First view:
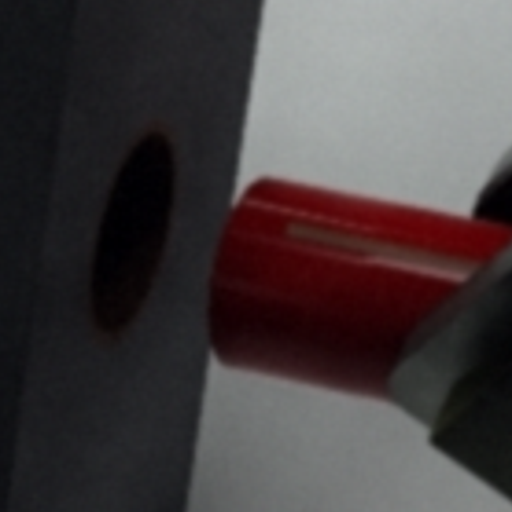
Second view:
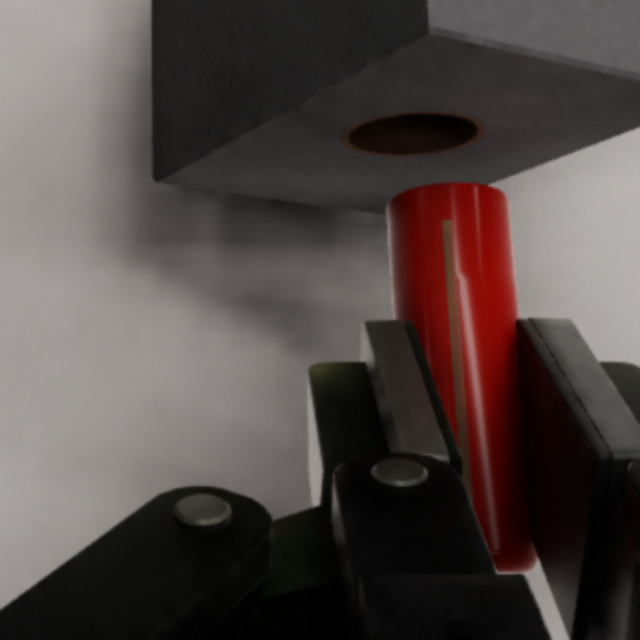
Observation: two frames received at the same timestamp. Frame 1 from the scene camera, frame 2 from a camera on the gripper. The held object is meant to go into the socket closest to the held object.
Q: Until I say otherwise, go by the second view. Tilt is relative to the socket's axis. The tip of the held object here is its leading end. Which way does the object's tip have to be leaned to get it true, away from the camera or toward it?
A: Toward
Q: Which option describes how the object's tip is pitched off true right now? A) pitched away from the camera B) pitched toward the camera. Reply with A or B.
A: A
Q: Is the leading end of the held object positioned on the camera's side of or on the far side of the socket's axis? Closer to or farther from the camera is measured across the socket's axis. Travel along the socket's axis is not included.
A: Far side
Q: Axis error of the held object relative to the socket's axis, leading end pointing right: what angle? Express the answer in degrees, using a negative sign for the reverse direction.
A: 0
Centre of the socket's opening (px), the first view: (133, 233)
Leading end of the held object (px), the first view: (245, 272)
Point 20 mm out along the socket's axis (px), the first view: (379, 295)
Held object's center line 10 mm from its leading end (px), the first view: (364, 297)
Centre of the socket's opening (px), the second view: (412, 134)
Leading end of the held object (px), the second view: (446, 201)
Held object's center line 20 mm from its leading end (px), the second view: (458, 355)
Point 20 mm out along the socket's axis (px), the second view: (423, 291)
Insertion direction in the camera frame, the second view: [-0.02, -0.95, 0.30]
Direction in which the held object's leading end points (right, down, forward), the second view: [-0.01, -0.93, 0.36]
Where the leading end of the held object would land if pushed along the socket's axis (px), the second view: (443, 150)
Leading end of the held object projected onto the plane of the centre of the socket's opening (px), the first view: (162, 251)
